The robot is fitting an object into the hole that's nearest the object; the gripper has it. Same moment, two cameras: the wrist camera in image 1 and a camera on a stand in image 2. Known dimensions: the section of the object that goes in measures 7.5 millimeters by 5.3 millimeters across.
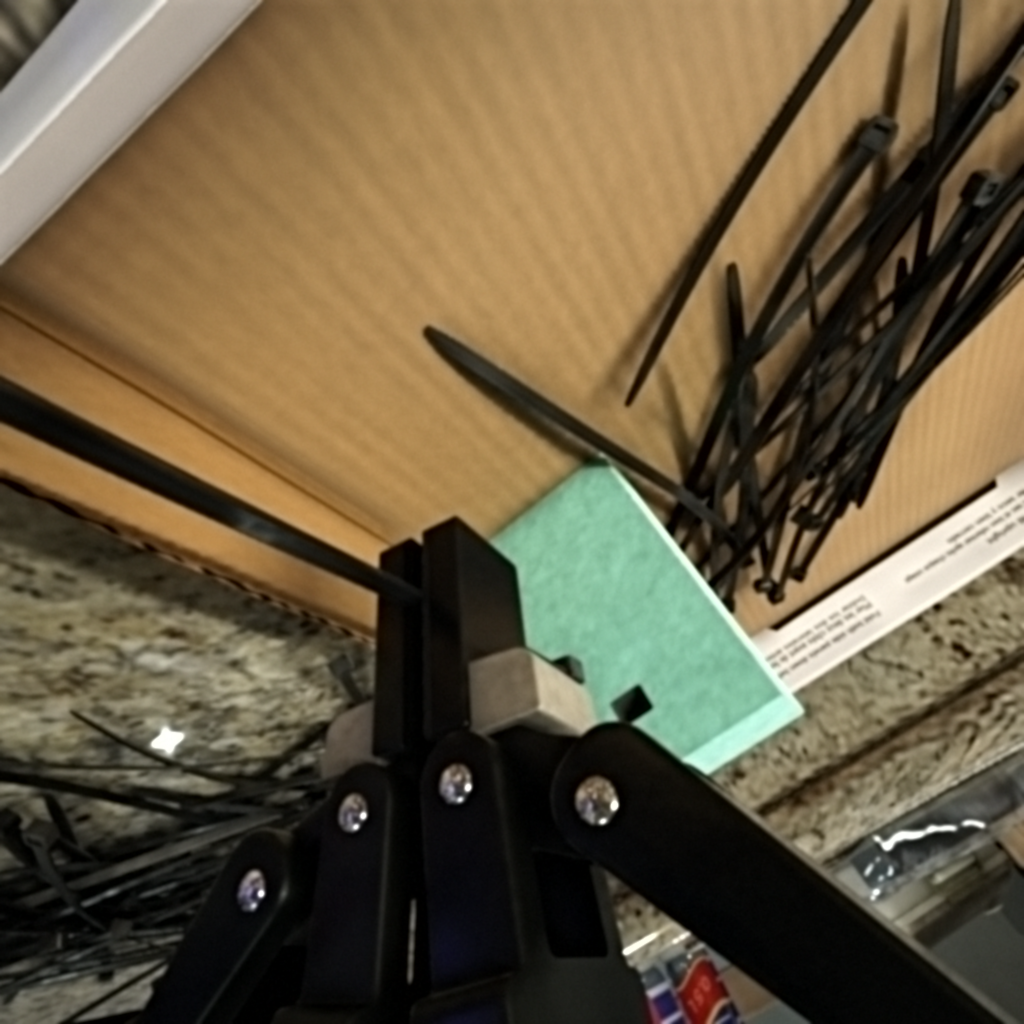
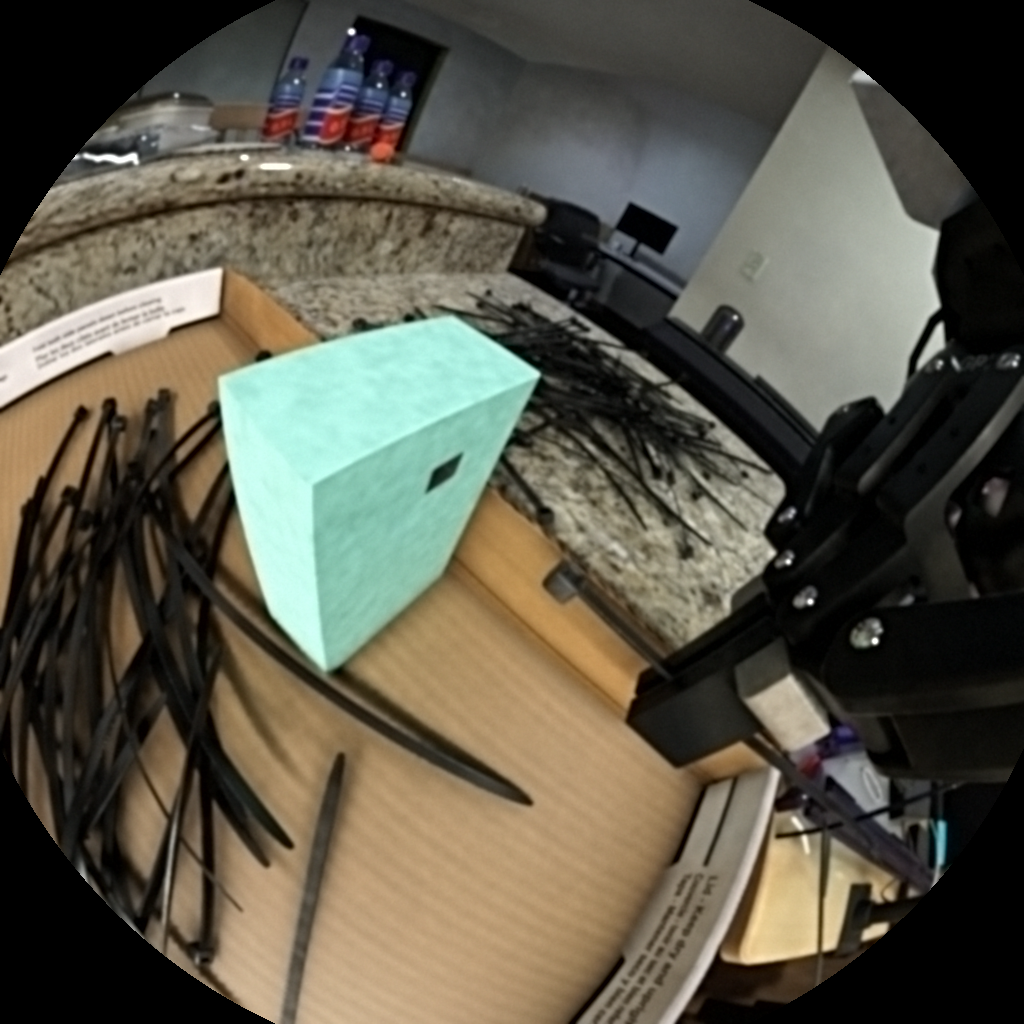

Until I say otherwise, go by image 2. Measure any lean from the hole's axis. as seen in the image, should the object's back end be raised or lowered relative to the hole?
it should be raised.
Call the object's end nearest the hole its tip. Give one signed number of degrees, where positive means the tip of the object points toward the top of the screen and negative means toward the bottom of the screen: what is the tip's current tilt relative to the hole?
3
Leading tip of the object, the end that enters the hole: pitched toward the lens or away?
Toward the lens
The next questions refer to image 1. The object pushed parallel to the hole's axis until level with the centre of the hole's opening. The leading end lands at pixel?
(620, 698)
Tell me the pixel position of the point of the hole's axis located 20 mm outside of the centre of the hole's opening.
(601, 692)
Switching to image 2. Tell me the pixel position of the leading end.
(551, 569)
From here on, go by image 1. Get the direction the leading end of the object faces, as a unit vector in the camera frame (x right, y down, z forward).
[0.53, 0.44, 0.72]
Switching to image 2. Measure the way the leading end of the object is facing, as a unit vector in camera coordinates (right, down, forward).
[-0.73, -0.67, 0.11]
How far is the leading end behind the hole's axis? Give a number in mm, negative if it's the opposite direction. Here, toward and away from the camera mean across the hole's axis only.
3
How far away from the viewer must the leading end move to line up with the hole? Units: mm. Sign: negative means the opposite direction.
-3
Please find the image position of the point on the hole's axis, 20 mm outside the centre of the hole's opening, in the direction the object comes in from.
(517, 534)
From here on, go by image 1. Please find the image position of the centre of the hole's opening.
(631, 705)
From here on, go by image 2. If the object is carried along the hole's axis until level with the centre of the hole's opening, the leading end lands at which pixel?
(445, 479)
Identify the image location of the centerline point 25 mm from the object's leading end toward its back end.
(636, 647)
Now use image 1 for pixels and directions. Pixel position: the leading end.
(572, 677)
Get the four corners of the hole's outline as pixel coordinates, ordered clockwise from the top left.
(610, 703), (638, 684), (653, 707), (624, 727)
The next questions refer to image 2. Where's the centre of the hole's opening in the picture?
(444, 472)
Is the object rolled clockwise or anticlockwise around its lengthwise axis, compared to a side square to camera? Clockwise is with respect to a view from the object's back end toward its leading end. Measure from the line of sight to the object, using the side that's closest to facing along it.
Anticlockwise
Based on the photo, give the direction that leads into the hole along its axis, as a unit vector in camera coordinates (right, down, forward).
[-0.76, -0.63, 0.15]
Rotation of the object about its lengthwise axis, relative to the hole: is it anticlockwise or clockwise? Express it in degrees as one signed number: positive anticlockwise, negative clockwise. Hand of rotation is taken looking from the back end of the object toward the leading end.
-16
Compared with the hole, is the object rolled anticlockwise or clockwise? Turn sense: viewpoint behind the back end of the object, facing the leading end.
Clockwise
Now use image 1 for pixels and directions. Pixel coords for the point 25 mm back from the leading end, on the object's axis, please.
(516, 647)
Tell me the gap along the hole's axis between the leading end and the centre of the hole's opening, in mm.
30
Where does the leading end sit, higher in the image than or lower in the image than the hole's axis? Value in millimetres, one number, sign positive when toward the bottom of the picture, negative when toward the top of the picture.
-1
